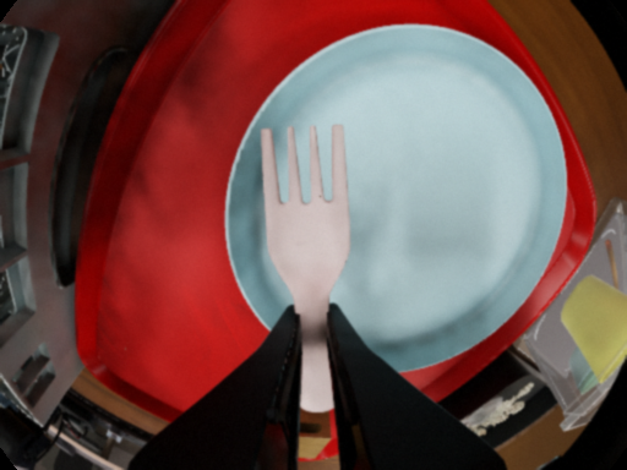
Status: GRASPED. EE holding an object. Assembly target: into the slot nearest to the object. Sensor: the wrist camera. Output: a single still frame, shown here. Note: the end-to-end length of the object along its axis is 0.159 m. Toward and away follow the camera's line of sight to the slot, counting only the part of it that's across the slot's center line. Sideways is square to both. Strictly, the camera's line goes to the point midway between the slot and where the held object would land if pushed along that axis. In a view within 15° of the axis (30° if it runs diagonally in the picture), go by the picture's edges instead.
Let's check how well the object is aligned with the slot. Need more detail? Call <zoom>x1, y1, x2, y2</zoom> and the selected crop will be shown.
<zoom>240, 300, 390, 450</zoom>
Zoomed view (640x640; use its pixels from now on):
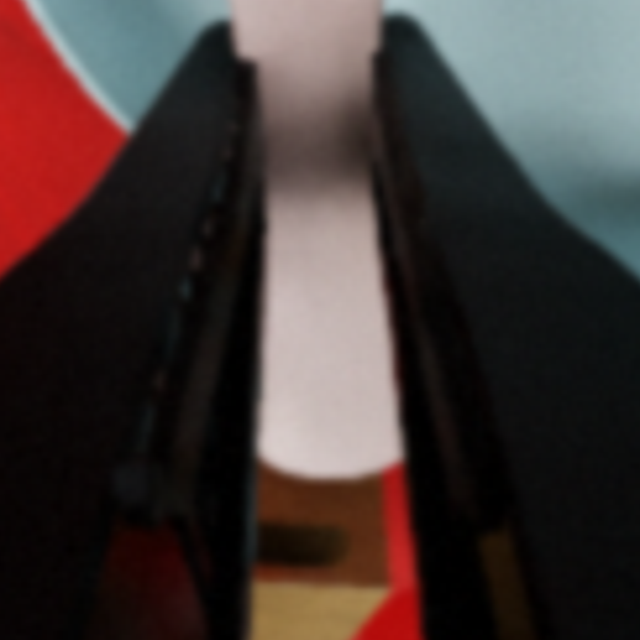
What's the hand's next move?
Tilt the object's tail end 11 degrees to the right and 11 degrees away from the viewer, pivoting on its leading end. Move the object 3 mm to the left and 5 mm toward the viewer. Then guide it straight in.
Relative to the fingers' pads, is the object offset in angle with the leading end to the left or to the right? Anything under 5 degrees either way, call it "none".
none
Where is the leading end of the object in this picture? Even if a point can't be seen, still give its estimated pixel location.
[336, 469]
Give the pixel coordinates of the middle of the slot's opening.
[272, 543]
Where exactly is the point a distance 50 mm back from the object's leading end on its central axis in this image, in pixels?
[326, 311]
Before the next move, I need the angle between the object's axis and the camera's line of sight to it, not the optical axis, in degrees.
22 degrees
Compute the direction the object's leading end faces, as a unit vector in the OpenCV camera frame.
[0.04, 0.87, 0.49]
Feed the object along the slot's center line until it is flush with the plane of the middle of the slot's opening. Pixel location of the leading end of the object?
[304, 528]
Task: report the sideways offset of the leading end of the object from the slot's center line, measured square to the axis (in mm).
6 mm
